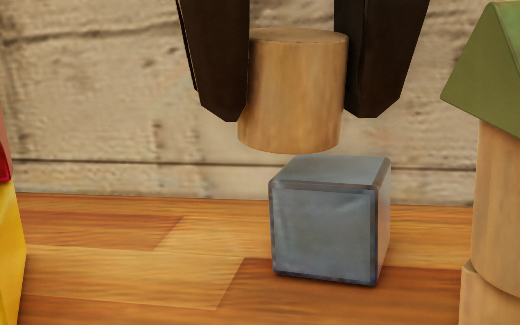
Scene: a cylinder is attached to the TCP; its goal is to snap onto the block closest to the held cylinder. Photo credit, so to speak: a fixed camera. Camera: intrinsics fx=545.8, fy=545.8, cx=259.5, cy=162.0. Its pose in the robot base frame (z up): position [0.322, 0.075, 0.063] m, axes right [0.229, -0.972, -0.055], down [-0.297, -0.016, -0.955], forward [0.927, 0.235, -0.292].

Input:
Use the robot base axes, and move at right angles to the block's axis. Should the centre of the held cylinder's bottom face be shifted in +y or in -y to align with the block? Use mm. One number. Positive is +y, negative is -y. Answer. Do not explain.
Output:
-11.7
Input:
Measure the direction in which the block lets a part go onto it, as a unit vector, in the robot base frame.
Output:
[0.00, 0.00, -1.00]
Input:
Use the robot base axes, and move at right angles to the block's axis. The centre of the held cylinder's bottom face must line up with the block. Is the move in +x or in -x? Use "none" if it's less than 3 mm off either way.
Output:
+x
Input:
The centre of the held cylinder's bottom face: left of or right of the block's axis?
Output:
left
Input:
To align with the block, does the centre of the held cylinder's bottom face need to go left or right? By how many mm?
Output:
12.1 mm right
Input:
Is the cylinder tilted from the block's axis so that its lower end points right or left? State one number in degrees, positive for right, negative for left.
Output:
-5
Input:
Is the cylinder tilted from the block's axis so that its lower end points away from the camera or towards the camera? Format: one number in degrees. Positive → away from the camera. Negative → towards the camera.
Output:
3
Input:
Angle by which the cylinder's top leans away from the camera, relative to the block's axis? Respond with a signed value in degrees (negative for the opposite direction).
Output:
-3
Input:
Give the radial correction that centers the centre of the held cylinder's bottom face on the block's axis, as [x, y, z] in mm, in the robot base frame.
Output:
[3.7, -11.7, 0.0]
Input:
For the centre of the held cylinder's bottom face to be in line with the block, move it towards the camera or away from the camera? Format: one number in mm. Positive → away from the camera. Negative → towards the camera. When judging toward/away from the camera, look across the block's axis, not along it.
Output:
1.9
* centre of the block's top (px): (332, 167)
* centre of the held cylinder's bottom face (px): (288, 137)
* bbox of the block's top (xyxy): [267, 151, 390, 187]
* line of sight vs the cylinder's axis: 72 degrees
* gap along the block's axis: 9.9 mm
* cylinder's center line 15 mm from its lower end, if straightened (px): (286, 84)
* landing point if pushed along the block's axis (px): (289, 170)
